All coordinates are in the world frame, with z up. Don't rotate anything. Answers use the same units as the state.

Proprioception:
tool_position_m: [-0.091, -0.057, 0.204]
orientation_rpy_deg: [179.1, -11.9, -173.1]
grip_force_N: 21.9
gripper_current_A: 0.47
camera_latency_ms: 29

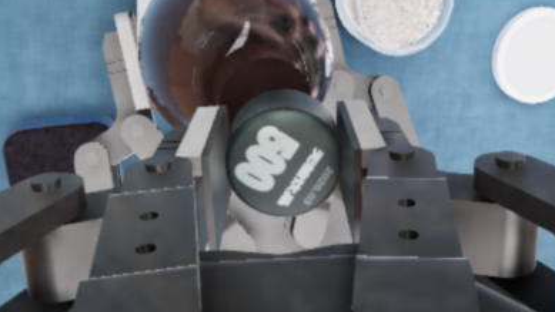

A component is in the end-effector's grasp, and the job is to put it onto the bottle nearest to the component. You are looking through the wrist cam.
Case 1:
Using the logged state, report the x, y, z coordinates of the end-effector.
[-0.091, -0.057, 0.204]
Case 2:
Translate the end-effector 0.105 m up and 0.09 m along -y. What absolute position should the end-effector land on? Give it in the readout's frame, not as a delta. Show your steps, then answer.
Now at [-0.091, -0.057, 0.204]
Move by [0.000, -0.090, 0.105]
x: -0.091 + 0.000 = -0.091
y: -0.057 - 0.090 = -0.147
z: 0.204 + 0.105 = 0.309
=> [-0.091, -0.147, 0.309]
